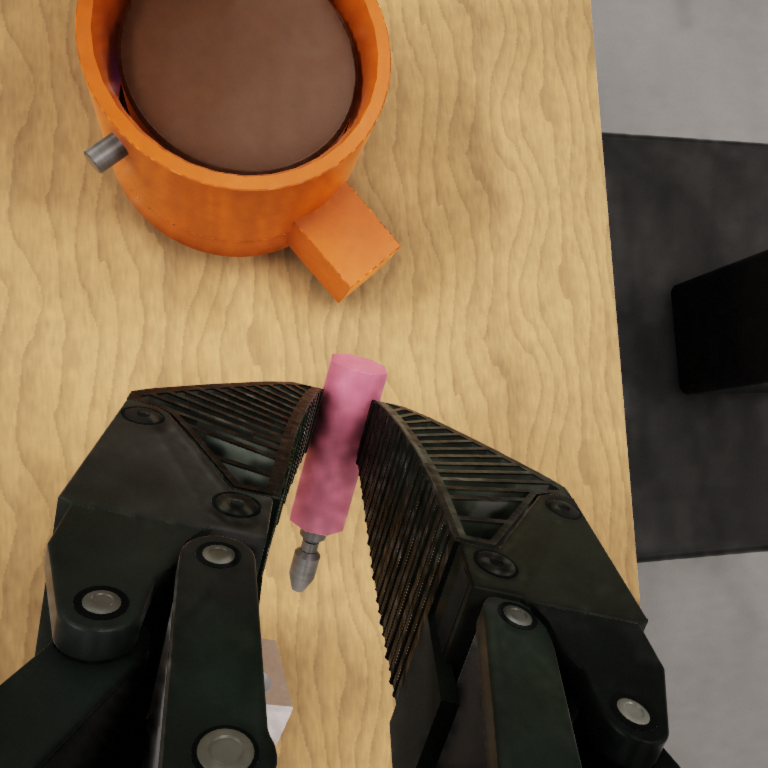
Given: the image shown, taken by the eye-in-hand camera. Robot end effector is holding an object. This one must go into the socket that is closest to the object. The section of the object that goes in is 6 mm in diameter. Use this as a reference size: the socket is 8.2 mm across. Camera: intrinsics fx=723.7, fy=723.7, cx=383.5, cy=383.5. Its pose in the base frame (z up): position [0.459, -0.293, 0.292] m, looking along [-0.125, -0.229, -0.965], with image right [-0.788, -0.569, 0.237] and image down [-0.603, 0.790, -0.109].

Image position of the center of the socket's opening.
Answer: (255, 680)
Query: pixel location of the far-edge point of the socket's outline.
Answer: (259, 670)
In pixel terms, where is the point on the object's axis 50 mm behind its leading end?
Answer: (352, 389)
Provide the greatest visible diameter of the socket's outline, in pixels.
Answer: 33 px
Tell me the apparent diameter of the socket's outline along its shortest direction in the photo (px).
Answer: 22 px
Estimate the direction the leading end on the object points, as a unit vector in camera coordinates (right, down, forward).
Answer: [-0.26, 0.93, 0.27]
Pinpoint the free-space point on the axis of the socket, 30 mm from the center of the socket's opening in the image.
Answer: (299, 577)
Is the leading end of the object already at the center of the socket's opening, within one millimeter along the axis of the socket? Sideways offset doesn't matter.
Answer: no
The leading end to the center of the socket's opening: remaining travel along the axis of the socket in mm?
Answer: 28 mm
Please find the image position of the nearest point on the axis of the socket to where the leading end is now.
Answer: (297, 583)
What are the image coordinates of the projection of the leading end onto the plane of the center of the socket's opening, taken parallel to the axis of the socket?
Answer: (255, 686)
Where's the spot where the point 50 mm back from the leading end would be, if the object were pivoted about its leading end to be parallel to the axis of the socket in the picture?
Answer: (381, 397)
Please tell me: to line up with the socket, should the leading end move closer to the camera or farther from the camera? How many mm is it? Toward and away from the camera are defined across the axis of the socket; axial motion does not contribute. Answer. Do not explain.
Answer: farther, 2 mm
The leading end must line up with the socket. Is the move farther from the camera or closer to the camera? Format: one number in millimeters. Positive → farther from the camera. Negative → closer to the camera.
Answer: 2
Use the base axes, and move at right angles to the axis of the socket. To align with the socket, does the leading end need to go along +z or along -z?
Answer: -z
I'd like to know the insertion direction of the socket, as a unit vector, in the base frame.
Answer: [-0.26, 0.87, -0.41]
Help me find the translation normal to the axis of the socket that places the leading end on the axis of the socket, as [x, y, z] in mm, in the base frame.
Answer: [0.5, -0.9, -2.1]
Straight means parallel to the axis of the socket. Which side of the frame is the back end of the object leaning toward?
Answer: Left
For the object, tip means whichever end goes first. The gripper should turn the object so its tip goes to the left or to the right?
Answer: So the tip goes to the left.
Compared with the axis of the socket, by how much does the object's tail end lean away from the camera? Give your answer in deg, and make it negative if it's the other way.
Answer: -2
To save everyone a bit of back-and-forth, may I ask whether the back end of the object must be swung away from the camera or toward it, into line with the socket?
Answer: Away
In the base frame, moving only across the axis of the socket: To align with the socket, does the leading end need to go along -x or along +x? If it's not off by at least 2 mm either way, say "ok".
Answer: ok
